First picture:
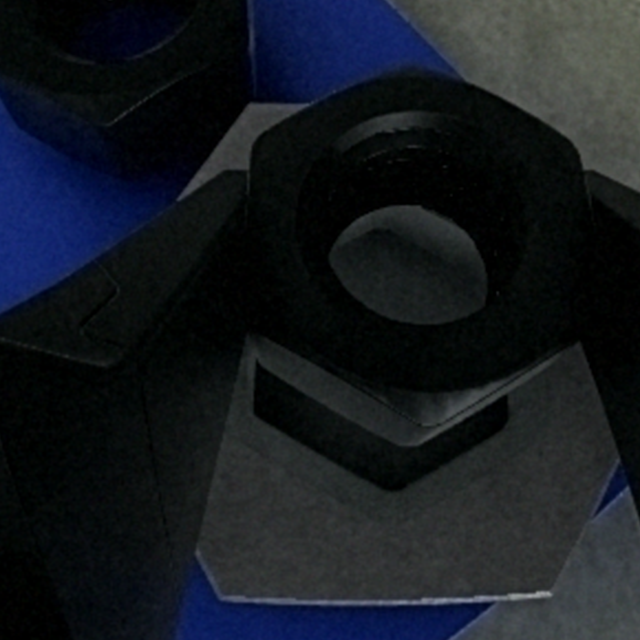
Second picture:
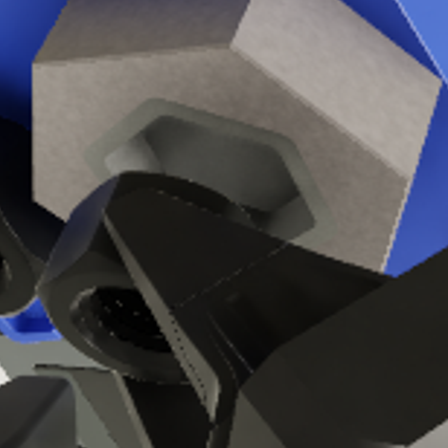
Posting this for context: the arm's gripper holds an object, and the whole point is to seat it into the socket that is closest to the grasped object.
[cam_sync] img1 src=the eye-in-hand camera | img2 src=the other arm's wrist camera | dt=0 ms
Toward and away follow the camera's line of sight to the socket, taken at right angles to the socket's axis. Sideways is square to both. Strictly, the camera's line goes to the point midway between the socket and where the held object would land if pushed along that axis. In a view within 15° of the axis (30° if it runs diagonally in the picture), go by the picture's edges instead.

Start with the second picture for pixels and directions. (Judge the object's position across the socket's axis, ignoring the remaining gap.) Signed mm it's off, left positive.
3 mm
